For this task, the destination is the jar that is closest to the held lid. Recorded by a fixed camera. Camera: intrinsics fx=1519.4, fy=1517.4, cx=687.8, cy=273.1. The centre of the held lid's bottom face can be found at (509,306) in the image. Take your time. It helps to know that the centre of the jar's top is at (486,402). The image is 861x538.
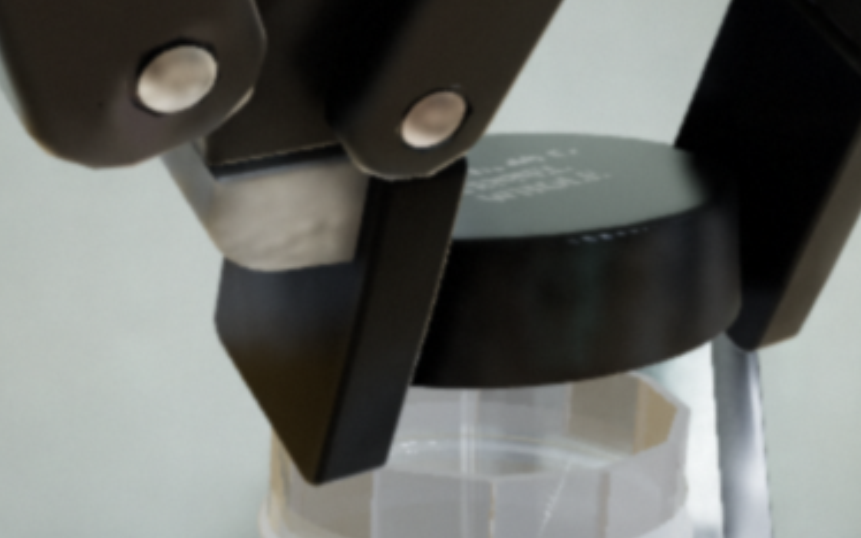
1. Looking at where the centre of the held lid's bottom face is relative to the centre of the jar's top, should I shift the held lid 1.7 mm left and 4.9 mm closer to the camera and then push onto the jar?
Not yet. Swing the held lid's tail end 6 deg right and 2 deg farther from the camera, pivoting on its bottom. Then make that move, and slide it straight on.

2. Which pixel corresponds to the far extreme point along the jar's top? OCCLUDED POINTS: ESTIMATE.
(491,343)

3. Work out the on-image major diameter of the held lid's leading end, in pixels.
468 px

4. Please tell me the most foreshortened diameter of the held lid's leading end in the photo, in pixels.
145 px

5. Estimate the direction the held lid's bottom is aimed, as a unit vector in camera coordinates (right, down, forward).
[0.01, 0.96, 0.29]

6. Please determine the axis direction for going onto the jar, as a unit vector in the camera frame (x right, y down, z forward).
[-0.09, 0.97, 0.24]

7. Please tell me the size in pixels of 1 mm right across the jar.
10.1

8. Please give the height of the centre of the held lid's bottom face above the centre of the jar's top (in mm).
8.8 mm

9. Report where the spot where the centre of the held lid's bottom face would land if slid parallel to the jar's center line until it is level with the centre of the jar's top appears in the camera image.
(504,388)

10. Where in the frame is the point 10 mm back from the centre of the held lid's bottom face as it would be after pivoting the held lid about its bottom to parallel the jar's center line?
(515,210)
